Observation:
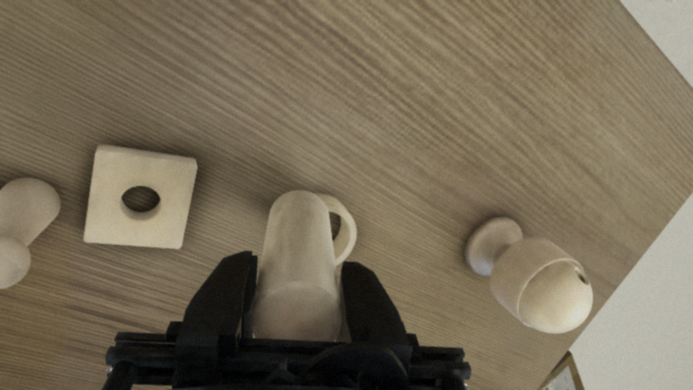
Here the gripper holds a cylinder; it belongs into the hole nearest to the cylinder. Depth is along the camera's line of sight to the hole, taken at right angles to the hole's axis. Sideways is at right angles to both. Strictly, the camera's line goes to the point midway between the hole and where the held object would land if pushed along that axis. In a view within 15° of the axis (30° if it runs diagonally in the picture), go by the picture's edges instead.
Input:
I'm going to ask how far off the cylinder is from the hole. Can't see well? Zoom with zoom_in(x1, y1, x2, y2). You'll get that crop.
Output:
zoom_in(170, 90, 430, 350)
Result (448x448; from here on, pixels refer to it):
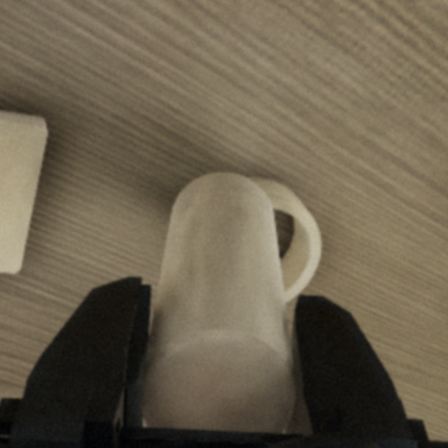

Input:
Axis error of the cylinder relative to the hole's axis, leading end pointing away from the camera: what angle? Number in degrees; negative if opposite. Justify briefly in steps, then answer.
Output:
Leading end at (222, 219)
50 mm back along its center line: (221, 300)
If it were straight, that would be at (275, 311)
The difference has a component of 32.9 px nearer to the camera
At about 3.49 px/mm, that's 32.9 / 3.49 = 9.4 mm
Its back end leans asin(9.4 / 50) = 11° that way, so its leading end points further from the camera
Final answer: 11

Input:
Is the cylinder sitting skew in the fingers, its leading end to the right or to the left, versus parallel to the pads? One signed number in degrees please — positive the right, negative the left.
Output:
0

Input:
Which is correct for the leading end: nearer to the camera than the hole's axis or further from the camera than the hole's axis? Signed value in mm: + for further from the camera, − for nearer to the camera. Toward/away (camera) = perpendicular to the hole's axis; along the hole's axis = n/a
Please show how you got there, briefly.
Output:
Leading end at (222, 219), hole at (260, 257)
Gap along the axis ≈ 8.5 mm
Pushed straight in, it lands at (215, 206)
Its miss has a component of 66.0 px nearer to the camera
Scale that way ≈ 2.83 px/mm
Offset = 66.0 / 2.83 = 23.3 mm
Final answer: -23.3
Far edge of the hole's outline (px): (282, 294)
